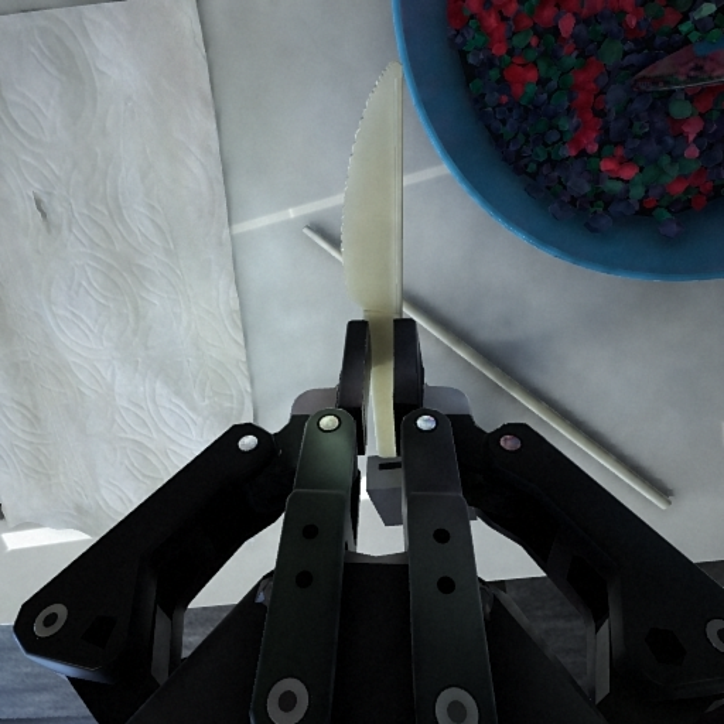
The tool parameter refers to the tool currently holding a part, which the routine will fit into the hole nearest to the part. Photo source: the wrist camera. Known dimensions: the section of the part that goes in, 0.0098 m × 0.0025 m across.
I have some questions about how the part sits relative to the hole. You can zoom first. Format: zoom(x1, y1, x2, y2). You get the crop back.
zoom(320, 370, 470, 520)
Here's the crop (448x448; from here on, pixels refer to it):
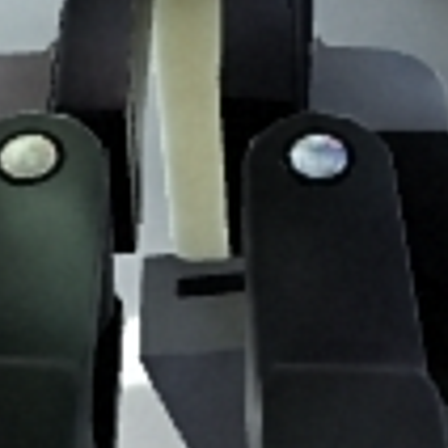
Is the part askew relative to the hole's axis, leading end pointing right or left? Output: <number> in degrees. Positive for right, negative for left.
-11
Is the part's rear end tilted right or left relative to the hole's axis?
right
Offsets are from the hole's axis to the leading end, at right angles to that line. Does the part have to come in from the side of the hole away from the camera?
Yes
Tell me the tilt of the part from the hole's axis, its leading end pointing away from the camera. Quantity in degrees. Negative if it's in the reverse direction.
4
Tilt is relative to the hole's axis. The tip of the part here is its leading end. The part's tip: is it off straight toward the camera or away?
Away, by 4°.
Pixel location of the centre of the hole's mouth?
(212, 284)
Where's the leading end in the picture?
(205, 254)
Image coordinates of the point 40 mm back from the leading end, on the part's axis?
(199, 79)
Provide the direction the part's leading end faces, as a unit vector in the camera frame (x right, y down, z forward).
[0.06, 0.67, 0.74]
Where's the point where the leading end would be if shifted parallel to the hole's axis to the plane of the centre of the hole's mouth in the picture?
(212, 268)
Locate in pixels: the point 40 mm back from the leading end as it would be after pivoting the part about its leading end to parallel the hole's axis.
(131, 84)
